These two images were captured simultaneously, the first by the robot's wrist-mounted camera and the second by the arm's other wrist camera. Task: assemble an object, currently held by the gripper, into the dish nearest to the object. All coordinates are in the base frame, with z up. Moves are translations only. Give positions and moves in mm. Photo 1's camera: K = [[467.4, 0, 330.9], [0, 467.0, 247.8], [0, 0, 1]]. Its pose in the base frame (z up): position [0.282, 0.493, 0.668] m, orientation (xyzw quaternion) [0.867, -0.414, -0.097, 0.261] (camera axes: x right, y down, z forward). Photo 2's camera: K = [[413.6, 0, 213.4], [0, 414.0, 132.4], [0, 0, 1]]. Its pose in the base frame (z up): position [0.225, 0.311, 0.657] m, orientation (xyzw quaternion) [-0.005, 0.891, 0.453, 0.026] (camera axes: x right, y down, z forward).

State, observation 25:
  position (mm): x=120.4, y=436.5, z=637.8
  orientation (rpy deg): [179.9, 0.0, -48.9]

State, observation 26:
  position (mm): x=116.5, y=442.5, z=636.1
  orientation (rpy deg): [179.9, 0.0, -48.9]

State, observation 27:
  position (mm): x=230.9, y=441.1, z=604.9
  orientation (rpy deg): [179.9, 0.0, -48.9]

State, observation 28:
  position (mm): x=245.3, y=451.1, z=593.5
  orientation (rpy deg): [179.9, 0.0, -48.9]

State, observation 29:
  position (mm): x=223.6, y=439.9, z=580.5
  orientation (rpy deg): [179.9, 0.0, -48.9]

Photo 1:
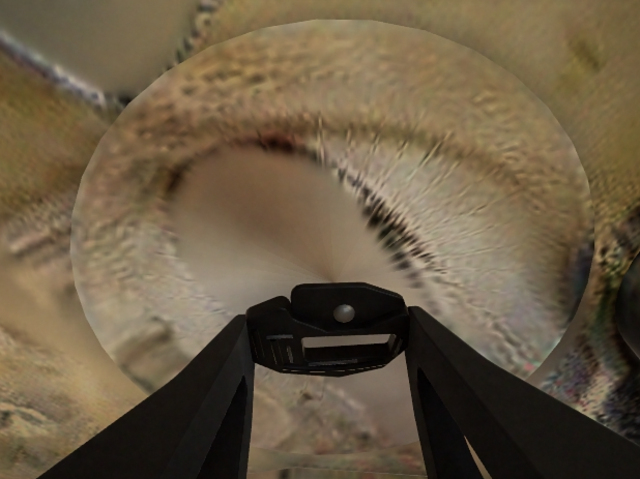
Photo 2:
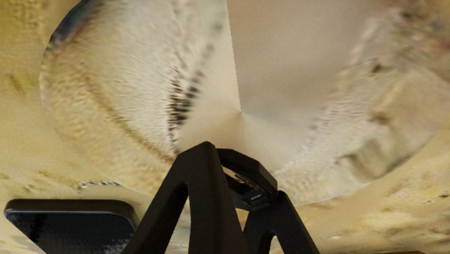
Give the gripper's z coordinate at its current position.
580.5
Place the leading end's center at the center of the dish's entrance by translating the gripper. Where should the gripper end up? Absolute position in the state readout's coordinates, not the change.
x=219.8, y=434.3, z=562.3
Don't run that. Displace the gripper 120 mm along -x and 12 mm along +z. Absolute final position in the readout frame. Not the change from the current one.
x=103.6, y=439.9, z=592.5
